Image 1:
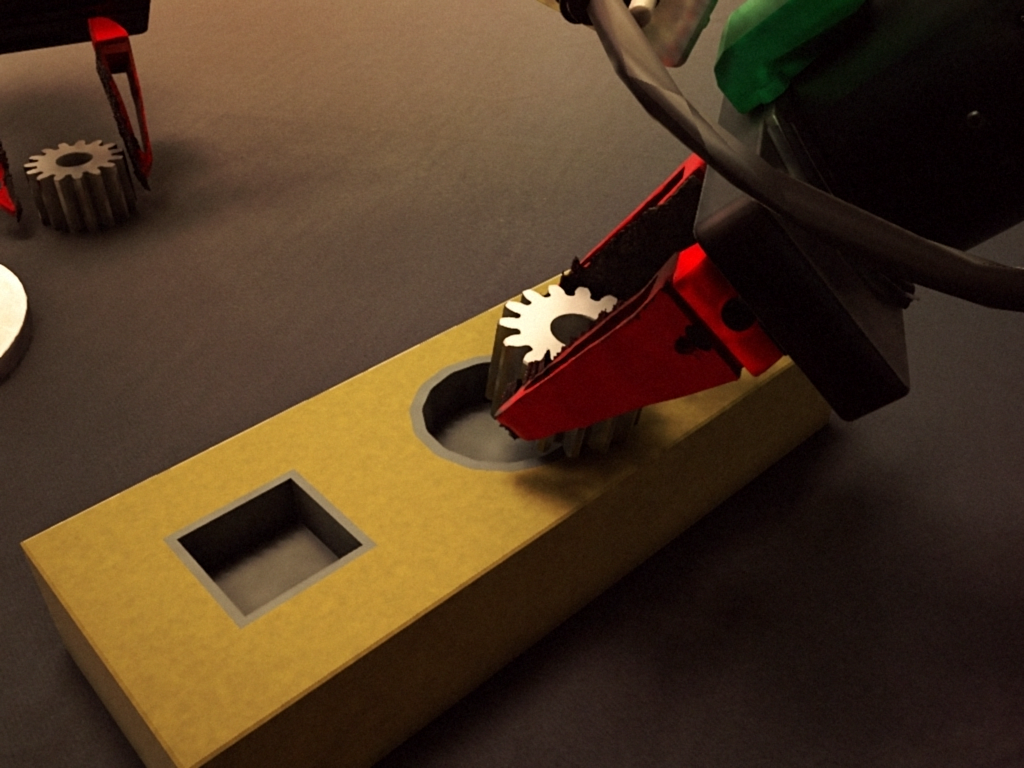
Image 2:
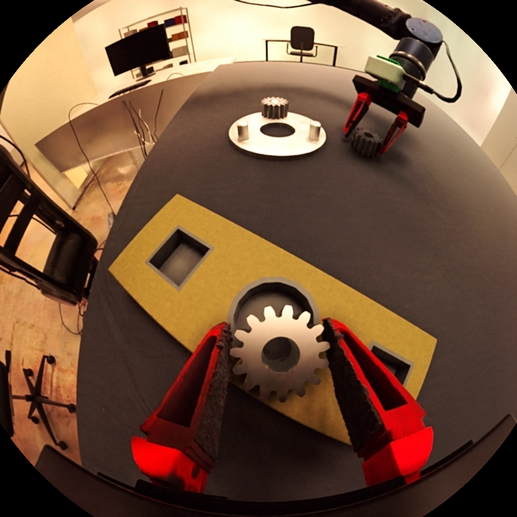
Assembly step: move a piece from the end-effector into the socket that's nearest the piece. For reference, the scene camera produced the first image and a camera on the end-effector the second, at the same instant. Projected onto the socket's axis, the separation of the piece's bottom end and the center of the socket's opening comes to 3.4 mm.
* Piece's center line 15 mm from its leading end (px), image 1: [572, 361]
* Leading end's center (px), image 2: [277, 348]
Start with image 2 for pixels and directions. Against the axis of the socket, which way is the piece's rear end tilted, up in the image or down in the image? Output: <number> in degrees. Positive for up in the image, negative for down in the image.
-9
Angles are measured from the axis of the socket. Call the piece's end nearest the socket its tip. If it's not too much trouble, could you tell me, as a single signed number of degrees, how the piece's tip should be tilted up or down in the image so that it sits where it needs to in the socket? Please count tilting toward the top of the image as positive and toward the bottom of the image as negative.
-9°
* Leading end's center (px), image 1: [561, 404]
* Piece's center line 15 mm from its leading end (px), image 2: [279, 352]
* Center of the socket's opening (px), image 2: [274, 319]
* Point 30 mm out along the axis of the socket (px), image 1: [501, 318]
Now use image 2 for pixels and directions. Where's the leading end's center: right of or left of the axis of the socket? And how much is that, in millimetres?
1.3 mm right
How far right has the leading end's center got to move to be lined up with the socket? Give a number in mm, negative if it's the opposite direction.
-1.3
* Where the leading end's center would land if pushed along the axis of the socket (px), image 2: [276, 348]
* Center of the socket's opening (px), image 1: [503, 408]
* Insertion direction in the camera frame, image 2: [0.03, 0.46, 0.89]
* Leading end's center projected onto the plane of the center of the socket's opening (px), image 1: [561, 414]
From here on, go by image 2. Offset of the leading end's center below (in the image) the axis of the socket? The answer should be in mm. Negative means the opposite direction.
16.2
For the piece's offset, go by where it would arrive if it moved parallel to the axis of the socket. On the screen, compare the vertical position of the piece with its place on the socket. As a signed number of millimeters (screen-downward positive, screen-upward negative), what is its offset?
+16.2 mm
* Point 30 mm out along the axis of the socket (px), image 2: [276, 306]
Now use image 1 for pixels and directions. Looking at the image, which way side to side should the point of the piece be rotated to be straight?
Right
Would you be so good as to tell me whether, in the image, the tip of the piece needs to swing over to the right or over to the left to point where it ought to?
It needs to swing 9° over to the right.
